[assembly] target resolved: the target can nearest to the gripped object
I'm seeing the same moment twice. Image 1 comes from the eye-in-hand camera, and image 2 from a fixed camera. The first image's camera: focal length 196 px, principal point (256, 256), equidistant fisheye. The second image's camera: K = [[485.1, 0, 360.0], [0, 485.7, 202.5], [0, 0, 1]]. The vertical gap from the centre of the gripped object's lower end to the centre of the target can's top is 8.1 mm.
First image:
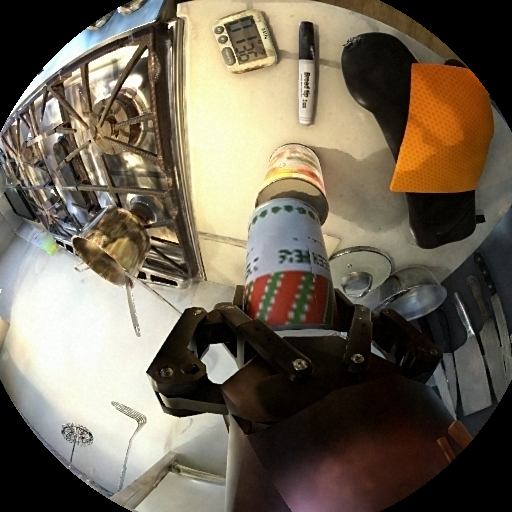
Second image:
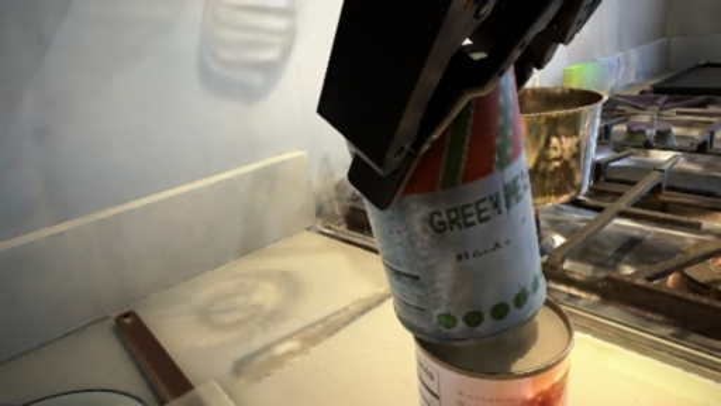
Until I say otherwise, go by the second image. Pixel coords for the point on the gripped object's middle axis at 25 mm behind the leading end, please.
(457, 250)
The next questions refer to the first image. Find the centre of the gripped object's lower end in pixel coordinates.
(283, 226)
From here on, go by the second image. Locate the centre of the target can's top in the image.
(489, 321)
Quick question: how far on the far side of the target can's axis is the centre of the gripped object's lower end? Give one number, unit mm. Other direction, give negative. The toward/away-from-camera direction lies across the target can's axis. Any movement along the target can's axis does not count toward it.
12.0
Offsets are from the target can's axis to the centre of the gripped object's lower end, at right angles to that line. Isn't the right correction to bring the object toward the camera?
Yes
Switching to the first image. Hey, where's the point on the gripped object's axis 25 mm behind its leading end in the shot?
(285, 245)
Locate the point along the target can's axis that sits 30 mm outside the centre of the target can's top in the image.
(289, 230)
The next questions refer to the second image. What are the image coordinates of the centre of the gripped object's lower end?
(467, 292)
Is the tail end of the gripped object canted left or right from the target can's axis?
left
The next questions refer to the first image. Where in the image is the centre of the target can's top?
(291, 210)
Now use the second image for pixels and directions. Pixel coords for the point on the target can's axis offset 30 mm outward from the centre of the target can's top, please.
(488, 265)
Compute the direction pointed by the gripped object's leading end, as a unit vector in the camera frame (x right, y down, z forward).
[0.27, 0.88, 0.40]
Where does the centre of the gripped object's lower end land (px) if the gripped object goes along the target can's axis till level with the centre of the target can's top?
(467, 306)
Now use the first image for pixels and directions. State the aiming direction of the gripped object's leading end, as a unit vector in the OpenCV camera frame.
[0.03, -0.82, 0.57]
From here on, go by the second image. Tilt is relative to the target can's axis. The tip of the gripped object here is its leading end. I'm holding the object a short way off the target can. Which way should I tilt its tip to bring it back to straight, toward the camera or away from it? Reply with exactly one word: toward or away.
toward
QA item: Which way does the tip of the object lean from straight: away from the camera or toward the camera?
The tip leans 6° away from the camera.
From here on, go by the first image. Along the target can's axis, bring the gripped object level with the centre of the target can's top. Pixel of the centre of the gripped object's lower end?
(284, 221)
